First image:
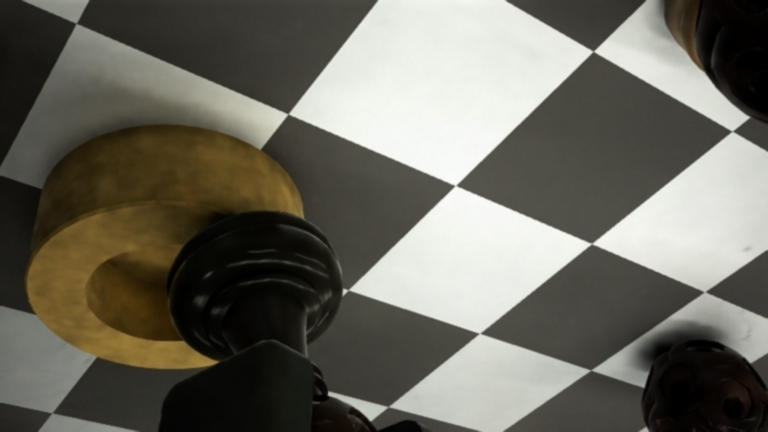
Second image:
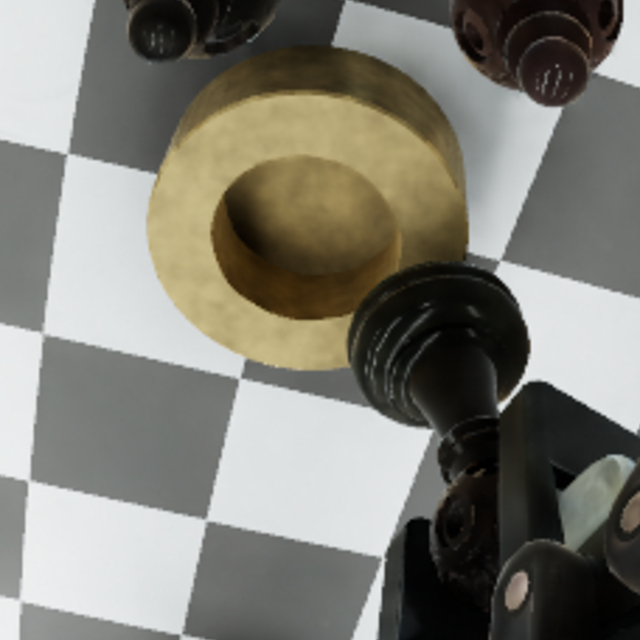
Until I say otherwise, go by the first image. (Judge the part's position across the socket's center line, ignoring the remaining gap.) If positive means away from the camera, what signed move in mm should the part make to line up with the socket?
+18.2 mm
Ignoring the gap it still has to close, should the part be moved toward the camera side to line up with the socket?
No
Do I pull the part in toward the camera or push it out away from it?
Push it out away from the camera, 18.2 mm.
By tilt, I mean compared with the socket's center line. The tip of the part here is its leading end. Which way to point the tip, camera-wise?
Toward the camera.
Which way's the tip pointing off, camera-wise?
Away from the camera.
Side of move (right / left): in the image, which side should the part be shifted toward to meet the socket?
Left
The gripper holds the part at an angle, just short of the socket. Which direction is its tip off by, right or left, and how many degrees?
Left, 7 degrees
